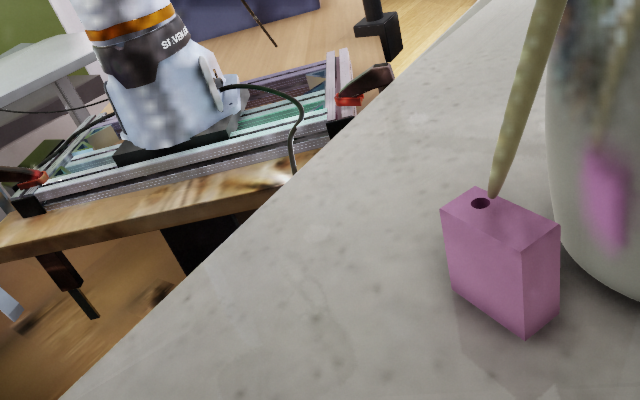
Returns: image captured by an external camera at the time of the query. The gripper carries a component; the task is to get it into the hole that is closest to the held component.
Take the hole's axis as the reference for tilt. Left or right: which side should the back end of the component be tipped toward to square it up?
Left
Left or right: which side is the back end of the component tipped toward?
Right
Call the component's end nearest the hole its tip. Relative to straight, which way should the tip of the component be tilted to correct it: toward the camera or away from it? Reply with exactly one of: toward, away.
toward
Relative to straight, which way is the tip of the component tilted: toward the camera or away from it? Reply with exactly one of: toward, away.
away
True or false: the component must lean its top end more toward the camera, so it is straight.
False
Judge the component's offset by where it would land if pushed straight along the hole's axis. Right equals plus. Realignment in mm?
-3 mm
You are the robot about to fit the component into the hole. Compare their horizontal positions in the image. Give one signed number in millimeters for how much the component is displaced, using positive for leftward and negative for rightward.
-3 mm
